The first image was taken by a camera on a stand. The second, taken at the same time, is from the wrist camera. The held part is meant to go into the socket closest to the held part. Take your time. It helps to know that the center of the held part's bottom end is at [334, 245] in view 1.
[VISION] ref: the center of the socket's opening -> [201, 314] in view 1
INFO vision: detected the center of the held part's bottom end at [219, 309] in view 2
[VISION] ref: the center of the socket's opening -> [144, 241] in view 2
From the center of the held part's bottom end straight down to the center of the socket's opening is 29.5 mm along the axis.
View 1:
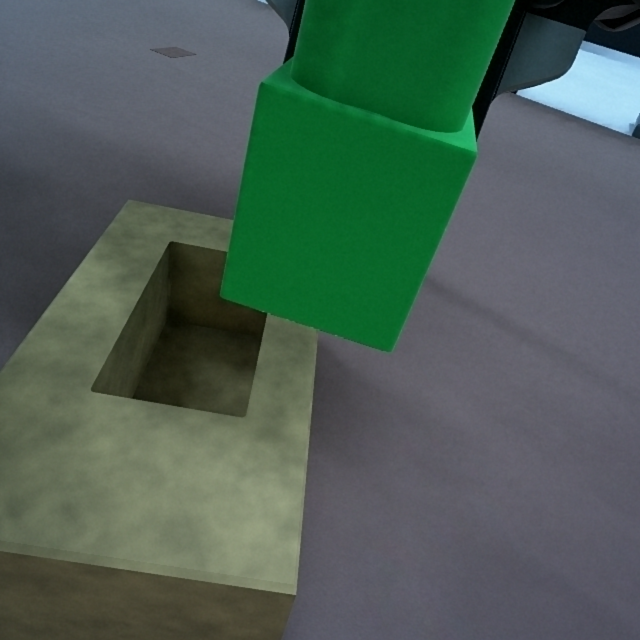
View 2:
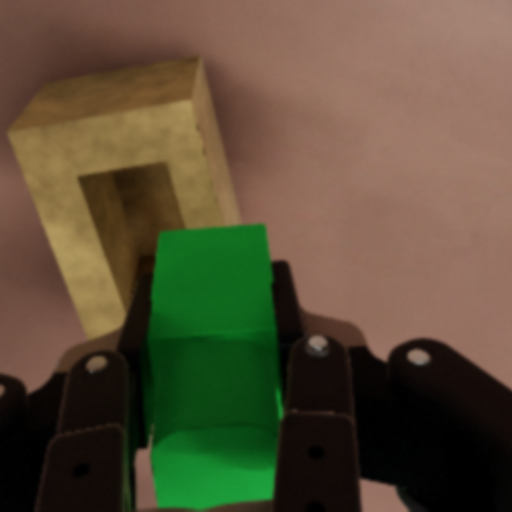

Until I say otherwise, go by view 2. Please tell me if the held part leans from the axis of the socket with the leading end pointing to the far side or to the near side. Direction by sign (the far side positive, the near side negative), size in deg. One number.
1

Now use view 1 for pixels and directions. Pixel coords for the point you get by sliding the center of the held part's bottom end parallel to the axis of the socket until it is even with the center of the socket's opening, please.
[310, 348]

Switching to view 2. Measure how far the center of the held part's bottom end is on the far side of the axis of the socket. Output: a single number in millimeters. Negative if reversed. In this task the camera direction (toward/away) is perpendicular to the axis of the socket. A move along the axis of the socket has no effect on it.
-5

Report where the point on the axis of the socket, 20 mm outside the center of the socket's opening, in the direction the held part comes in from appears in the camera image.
[134, 285]

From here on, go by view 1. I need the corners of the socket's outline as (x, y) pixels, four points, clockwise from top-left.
[170, 240], [278, 261], [245, 418], [89, 391]

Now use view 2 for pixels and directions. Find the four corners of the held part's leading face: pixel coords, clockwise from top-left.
[159, 230], [265, 222], [273, 380], [179, 387]

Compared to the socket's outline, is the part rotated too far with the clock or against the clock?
with

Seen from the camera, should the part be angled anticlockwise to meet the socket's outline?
Yes

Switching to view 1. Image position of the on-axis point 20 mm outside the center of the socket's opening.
[207, 245]

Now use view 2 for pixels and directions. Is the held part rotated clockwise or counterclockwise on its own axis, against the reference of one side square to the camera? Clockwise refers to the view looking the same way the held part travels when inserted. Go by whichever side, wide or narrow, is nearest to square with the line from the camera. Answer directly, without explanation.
Counterclockwise

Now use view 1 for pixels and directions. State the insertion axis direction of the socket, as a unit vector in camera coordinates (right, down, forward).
[-0.19, 0.78, 0.59]

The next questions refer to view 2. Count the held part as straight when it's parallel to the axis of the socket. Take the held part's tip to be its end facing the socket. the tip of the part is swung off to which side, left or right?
left

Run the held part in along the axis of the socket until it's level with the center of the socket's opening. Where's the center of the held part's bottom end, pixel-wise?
[223, 242]

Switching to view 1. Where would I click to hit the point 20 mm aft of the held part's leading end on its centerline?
[361, 158]
